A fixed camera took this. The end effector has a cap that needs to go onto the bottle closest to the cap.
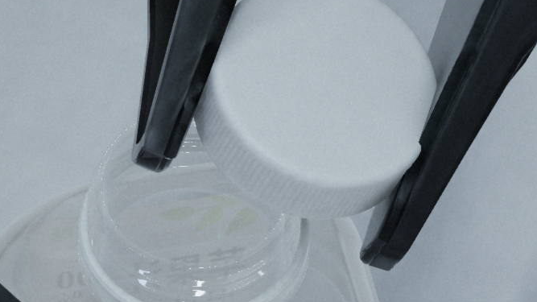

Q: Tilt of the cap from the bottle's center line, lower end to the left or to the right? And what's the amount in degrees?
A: 14° left
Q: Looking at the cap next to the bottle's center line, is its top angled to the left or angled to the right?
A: Right
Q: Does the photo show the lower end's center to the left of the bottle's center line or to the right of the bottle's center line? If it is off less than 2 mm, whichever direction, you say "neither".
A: Right
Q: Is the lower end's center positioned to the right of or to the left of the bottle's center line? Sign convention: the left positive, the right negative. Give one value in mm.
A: -17.9
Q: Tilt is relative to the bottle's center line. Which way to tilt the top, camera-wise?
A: Away from the camera.
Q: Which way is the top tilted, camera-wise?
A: Toward the camera.
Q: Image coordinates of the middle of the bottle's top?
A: (195, 185)
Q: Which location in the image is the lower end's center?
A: (305, 112)
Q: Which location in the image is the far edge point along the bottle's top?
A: (201, 105)
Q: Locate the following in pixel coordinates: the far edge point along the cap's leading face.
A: (314, 13)
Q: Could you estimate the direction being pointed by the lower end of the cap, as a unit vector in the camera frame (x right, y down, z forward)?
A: [-0.25, 0.47, 0.85]
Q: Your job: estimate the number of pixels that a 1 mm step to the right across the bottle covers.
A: 5.8
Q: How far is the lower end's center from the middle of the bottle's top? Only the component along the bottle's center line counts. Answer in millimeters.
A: 21.3 mm
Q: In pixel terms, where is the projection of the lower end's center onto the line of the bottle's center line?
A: (197, 110)
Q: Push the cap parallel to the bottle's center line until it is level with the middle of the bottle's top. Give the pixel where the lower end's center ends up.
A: (298, 188)
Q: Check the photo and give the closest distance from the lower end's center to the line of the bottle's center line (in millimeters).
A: 17.9
